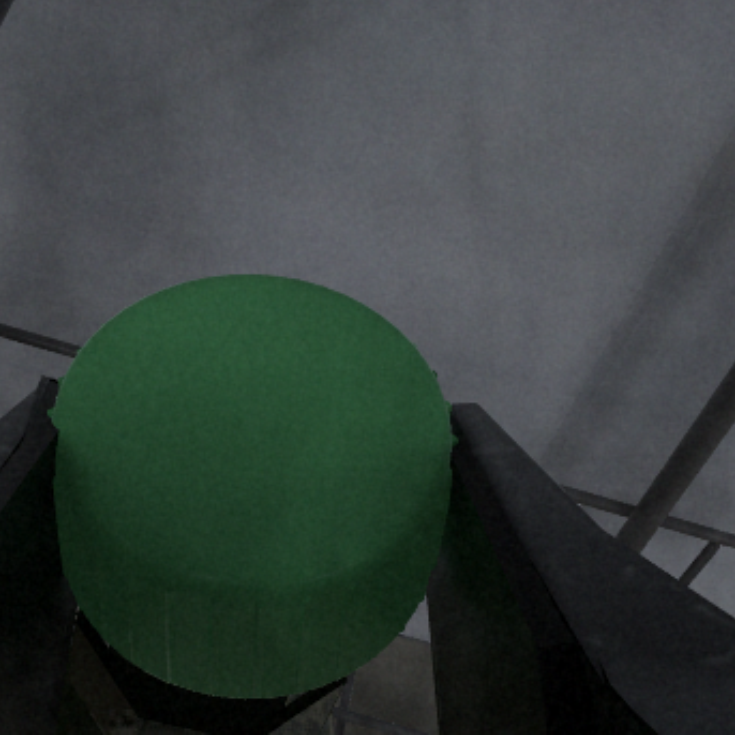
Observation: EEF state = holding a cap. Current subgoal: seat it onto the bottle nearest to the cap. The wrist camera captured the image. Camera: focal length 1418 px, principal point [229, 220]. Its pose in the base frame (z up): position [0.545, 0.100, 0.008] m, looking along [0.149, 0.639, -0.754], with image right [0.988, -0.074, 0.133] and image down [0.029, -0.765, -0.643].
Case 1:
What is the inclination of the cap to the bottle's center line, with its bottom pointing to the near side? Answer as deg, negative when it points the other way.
3

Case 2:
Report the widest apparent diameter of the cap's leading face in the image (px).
379

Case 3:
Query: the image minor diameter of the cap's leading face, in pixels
322

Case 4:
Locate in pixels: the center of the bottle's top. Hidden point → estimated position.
[222, 599]

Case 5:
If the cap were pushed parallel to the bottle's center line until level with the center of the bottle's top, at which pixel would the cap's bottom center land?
[223, 606]

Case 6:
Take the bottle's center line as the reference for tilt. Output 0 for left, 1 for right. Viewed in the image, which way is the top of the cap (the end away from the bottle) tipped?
0

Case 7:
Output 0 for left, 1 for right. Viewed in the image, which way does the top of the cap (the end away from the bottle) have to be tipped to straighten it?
1

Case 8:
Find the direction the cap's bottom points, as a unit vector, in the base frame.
[0.11, -0.10, -0.99]

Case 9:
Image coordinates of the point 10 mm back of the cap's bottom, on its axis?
[249, 464]

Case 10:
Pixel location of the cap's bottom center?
[247, 525]

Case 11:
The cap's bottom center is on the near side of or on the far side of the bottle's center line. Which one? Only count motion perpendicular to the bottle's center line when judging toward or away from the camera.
near side

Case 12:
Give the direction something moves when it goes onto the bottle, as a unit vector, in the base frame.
[0.00, 0.00, -1.00]

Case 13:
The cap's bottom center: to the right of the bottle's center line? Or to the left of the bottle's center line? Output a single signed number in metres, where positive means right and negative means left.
0.000

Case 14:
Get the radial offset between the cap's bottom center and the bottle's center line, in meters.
0.001

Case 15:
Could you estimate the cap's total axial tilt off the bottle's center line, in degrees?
9
